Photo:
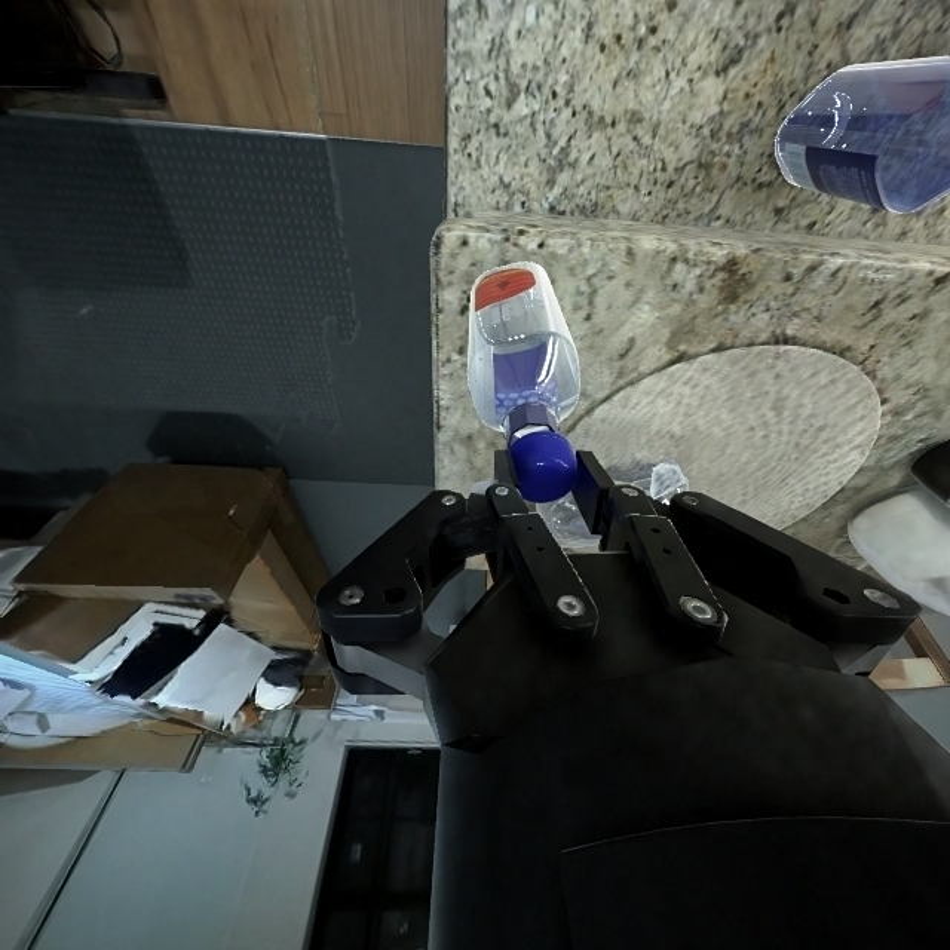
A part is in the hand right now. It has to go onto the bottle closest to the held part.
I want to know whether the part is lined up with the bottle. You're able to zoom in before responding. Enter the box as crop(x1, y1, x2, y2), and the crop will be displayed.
crop(460, 380, 610, 530)
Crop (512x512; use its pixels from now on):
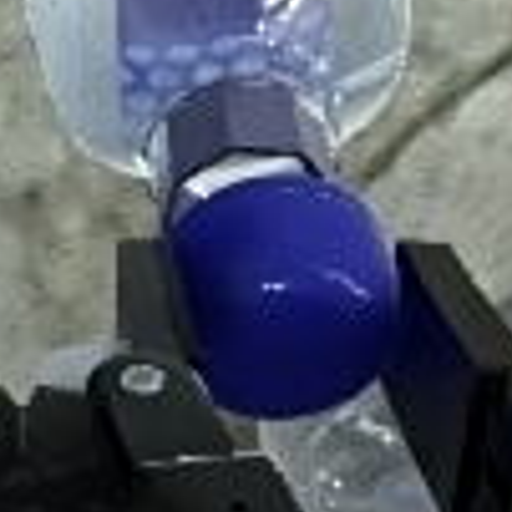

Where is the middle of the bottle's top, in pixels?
(248, 216)

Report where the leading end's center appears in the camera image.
(268, 253)

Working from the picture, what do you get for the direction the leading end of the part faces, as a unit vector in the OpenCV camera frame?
[-0.01, -0.72, 0.70]

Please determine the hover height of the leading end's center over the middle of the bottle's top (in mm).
8.5 mm

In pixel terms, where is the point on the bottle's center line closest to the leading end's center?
(255, 255)

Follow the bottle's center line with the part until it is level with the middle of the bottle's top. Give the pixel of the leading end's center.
(262, 214)

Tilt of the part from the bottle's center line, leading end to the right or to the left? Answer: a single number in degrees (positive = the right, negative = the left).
-0.9

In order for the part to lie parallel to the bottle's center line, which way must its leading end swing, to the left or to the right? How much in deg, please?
right, 0.9°

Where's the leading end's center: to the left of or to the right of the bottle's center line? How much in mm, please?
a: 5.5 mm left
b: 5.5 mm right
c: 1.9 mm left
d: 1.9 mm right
d

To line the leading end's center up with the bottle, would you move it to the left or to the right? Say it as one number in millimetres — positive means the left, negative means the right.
1.9

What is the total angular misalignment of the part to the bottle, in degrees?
0.9°
